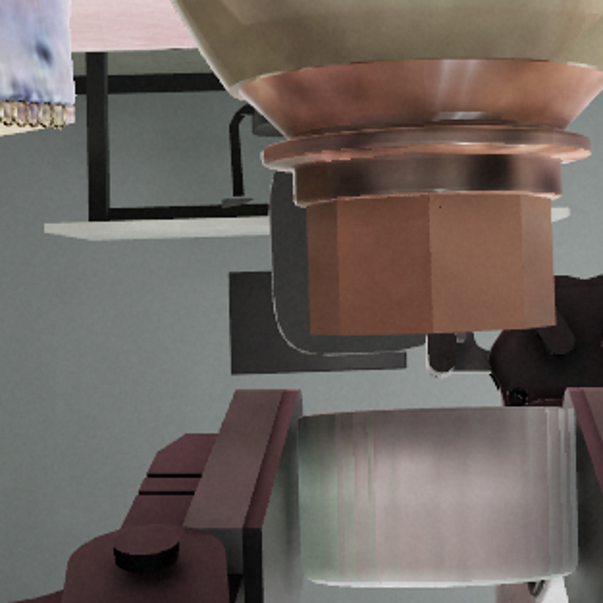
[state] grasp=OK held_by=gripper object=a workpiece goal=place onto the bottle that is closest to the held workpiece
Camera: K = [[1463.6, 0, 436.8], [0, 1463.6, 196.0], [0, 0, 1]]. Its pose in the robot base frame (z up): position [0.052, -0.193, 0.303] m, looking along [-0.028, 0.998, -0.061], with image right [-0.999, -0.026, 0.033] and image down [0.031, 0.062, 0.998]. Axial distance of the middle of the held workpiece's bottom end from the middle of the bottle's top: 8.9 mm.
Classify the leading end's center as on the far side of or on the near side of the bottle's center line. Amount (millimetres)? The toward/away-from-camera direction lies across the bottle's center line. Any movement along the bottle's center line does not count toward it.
Unclear from this view: probably between 9.0 mm to the near side and 17.0 mm to the far side. A closer look or another angle would help.
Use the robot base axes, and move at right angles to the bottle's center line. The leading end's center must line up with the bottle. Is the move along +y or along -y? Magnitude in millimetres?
Can't tell exactly from this view: somewhere between 22.0 mm -y and 1.0 mm -y. A closer look or another angle would help.
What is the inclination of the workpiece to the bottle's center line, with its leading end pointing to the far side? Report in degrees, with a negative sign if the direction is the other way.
7.3
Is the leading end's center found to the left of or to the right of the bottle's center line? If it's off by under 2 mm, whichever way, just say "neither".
neither
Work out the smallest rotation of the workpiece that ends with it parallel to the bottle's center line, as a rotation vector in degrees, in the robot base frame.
[-7, 0, 0]
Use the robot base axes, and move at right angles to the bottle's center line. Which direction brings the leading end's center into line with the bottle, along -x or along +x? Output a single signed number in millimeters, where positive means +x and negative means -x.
0.3
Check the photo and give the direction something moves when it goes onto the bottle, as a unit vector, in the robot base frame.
[0.00, 0.00, -1.00]
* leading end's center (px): (436, 413)
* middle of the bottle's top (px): (433, 329)
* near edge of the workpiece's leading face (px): (436, 407)
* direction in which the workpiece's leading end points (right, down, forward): [-0.03, -0.98, 0.19]
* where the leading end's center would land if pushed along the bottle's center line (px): (434, 326)
